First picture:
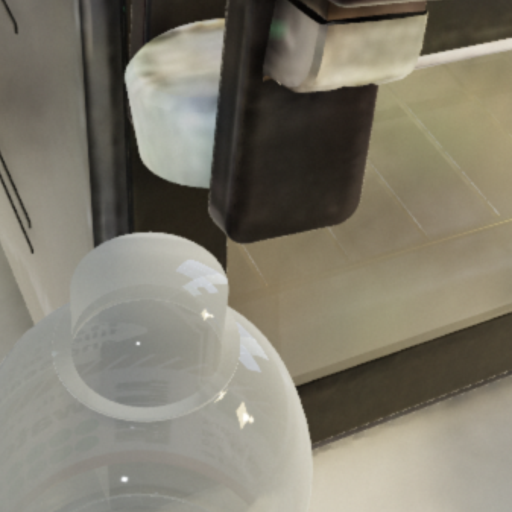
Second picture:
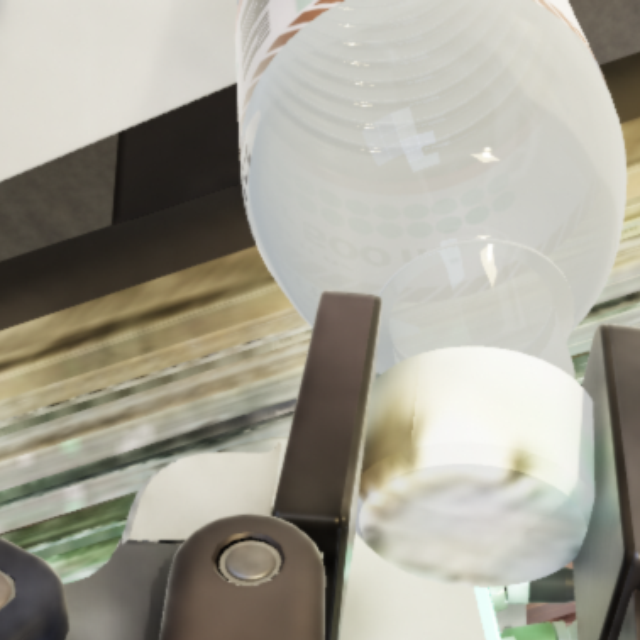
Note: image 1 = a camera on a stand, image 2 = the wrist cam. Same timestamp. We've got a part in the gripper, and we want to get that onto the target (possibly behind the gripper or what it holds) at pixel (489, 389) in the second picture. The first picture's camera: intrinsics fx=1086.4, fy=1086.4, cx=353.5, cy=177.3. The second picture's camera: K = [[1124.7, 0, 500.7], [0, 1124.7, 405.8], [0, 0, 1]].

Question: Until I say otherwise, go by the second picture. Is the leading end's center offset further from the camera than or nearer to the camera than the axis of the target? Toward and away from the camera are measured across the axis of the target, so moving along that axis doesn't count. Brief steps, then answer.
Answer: The second picture: leading end at (479, 425), target at (489, 389)
The first picture: leading end at (228, 137), target at (150, 286)
Let g be the gap along the axis, d the offset away from the second picture's camera, and s the offset to the right in the second picture
s ≈ -2.2 mm
In the second picture it looks 3.7 mm out along the axis: 0.72 g + 0.69 d + 0.01 s = 3.7
In the first picture it looks 23.0 mm out along the axis: 0.67 g - 0.49 d - 0.55 s = 23.0
Solving: g = 20.7 mm, d = -16.2 mm
Answer: Nearer

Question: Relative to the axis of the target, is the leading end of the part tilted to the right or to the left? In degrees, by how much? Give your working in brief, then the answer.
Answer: Leading end at (479, 425)
10 mm back along its center line: (474, 498)
If it were straight, that would be at (495, 492)
The difference has a component of 21.3 px to the left
At about 9.26 px/mm, that's 21.3 / 9.26 = 2.3 mm
Its tail end leans asin(2.3 / 10) = 13° that way, so its leading end points to the right
Answer: Right, 13°

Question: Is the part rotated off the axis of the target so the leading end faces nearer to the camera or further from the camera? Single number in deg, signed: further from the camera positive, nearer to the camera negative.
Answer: -3

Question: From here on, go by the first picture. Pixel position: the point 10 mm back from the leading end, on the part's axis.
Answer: (220, 79)

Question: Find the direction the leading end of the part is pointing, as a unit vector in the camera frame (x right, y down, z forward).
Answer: [0.05, 0.82, 0.57]

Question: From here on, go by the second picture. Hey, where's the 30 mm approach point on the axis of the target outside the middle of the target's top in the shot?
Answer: (532, 567)

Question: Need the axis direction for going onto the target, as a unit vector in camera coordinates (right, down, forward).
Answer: [-0.18, -0.71, 0.68]

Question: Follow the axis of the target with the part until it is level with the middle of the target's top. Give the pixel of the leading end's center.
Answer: (452, 307)

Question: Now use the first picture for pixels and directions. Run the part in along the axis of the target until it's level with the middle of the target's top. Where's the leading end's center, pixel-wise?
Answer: (219, 232)
